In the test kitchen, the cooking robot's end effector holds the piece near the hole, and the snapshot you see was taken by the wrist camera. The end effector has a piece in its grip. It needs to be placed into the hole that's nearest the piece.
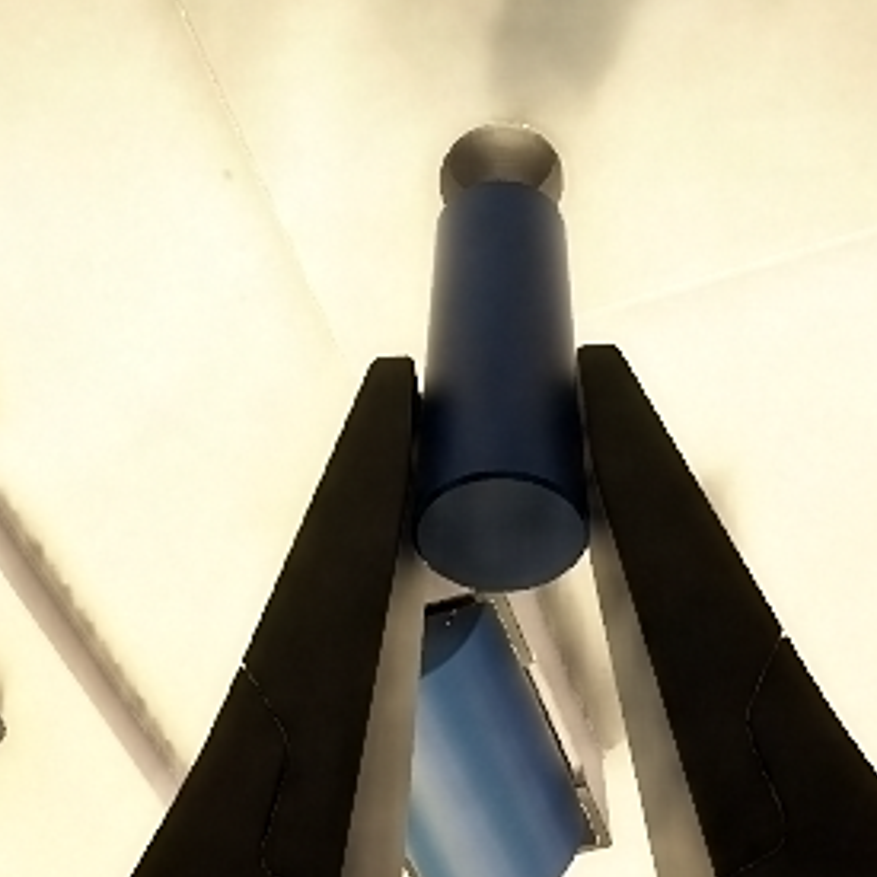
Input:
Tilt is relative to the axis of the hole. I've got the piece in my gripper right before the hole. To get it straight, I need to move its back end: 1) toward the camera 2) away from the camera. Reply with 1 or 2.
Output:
1
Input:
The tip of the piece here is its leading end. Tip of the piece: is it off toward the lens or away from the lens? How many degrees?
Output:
Toward the lens, 9°
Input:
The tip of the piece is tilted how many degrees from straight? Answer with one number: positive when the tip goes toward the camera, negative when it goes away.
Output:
+9°
